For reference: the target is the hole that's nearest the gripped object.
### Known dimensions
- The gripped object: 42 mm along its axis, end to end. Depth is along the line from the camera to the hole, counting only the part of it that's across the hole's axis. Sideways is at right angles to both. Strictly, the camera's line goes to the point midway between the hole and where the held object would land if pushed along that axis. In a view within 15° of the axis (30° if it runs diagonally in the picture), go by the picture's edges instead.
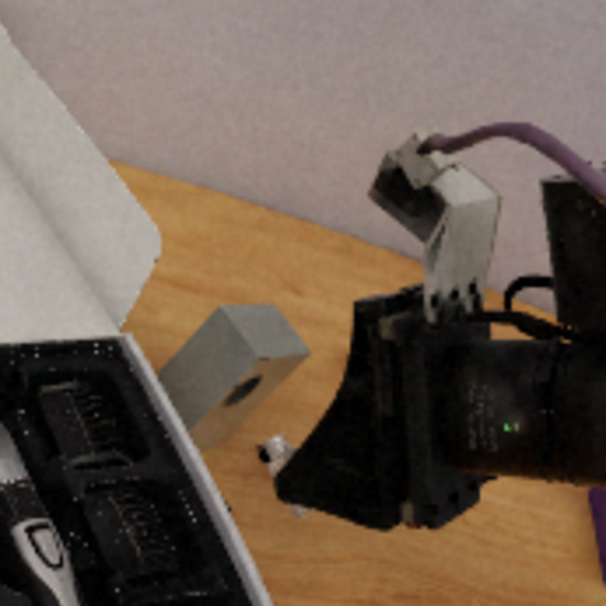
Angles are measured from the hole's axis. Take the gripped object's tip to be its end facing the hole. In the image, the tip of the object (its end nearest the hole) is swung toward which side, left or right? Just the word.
right

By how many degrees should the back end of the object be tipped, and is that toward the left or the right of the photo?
5°, toward the right.

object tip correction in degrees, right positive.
-5
